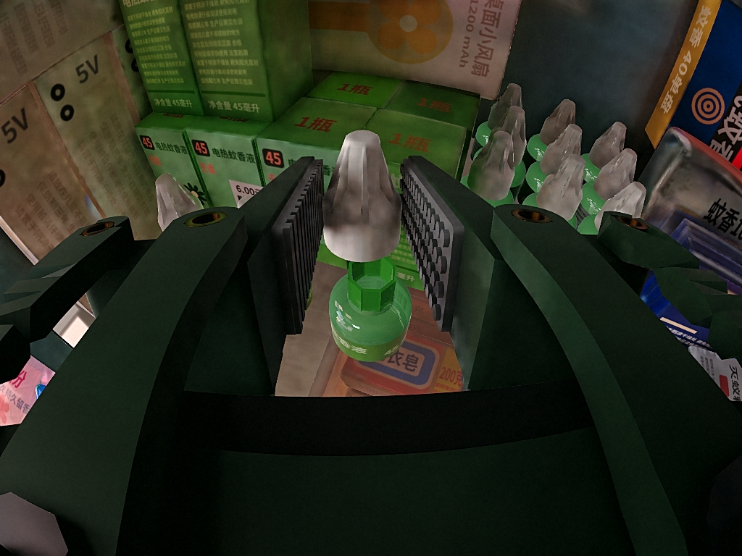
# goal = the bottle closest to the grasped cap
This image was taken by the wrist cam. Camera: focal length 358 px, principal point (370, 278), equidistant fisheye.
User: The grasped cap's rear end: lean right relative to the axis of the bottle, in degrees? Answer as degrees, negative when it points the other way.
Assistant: 0
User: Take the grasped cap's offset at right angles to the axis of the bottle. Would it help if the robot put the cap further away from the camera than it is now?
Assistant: Yes
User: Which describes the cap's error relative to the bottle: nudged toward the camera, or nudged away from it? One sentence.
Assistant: It's nudged toward the camera.
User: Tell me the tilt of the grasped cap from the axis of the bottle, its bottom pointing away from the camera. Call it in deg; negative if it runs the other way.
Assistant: -6
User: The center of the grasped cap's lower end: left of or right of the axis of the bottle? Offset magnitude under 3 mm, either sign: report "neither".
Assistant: Left
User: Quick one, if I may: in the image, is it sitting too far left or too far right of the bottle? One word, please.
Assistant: left
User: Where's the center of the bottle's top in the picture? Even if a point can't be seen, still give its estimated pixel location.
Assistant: (372, 271)
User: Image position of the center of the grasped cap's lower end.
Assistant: (362, 235)
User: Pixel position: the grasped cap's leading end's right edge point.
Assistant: (399, 236)
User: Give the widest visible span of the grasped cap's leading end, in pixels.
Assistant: 75 px
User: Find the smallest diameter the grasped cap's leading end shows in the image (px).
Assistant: 51 px
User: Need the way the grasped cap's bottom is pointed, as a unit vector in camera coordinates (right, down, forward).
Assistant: [-0.02, 0.66, 0.75]
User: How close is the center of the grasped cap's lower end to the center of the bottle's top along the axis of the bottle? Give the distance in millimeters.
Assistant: 25.8 mm
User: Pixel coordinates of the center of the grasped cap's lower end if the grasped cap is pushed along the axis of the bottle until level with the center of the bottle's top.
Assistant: (361, 276)
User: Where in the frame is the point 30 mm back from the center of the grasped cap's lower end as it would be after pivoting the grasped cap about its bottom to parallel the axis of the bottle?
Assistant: (362, 168)
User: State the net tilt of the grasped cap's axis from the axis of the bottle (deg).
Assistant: 6°
